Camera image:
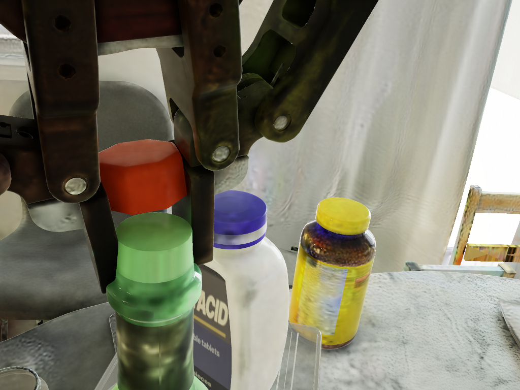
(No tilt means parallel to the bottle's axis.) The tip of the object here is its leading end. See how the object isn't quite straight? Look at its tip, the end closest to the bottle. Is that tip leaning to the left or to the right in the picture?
Right
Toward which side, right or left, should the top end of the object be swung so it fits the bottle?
right
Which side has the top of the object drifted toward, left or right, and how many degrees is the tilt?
Left, 7°
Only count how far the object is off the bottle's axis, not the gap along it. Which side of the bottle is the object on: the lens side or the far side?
the far side
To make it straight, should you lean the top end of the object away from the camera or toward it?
toward
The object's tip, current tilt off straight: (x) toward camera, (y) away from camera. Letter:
x
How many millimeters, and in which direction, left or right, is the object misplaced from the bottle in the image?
2 mm, left
